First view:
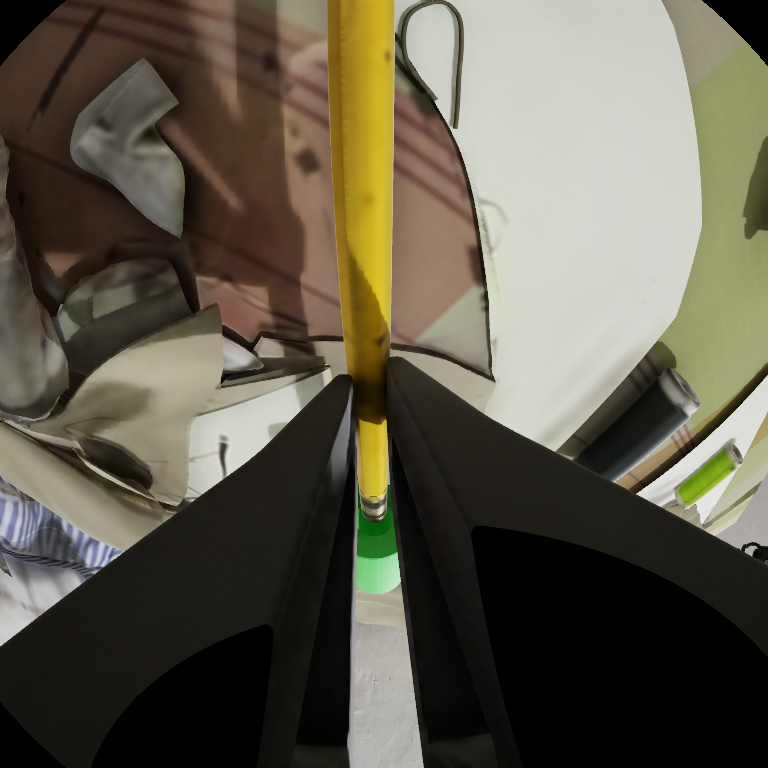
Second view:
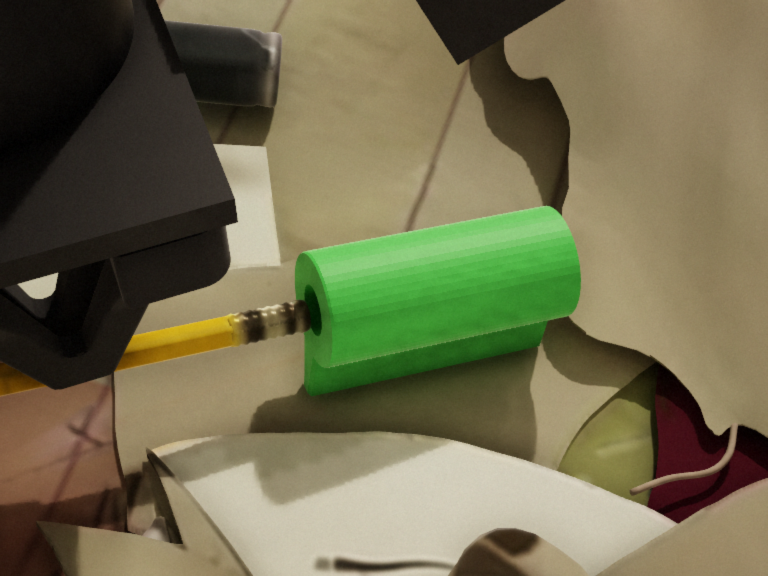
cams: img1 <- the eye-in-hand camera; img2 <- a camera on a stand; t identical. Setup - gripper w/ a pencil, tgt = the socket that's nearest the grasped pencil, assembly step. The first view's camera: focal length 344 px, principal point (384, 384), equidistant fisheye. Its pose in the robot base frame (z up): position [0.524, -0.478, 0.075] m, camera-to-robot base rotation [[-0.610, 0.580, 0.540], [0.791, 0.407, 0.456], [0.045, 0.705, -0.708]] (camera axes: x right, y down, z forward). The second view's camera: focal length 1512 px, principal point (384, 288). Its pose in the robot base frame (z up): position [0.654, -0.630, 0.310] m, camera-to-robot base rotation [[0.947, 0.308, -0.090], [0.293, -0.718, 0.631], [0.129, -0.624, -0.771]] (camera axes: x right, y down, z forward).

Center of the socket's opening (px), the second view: (312, 310)
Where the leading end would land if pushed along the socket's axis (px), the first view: (374, 514)
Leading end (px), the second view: (306, 314)
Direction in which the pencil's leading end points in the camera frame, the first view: [0.00, 0.71, 0.70]
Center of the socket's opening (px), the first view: (374, 518)
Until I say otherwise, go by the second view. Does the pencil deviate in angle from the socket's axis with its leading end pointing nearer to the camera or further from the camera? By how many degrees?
0 degrees
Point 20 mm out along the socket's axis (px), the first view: (373, 491)
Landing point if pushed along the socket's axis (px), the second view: (312, 313)
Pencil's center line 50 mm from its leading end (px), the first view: (369, 412)
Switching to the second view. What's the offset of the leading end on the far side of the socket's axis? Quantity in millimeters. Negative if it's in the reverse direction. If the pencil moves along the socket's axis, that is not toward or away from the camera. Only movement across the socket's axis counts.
1
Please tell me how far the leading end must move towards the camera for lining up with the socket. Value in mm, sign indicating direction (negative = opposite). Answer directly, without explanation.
1
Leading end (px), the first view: (374, 512)
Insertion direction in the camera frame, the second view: [0.93, -0.19, 0.31]
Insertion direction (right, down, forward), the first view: [-0.01, 0.71, 0.71]
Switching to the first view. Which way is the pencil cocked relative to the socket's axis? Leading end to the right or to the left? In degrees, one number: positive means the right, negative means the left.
0
